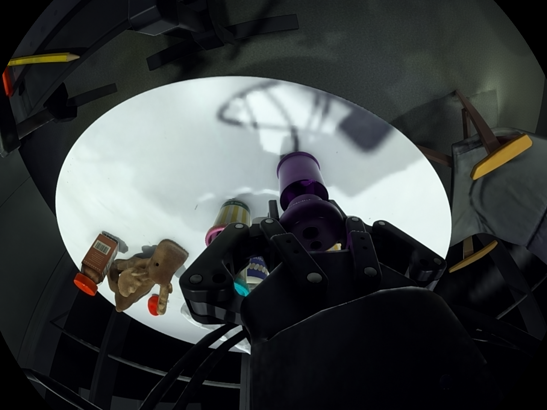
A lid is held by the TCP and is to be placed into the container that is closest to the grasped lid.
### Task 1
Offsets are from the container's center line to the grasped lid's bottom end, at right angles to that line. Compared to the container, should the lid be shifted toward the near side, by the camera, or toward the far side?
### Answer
Toward the far side, 6.8 mm.
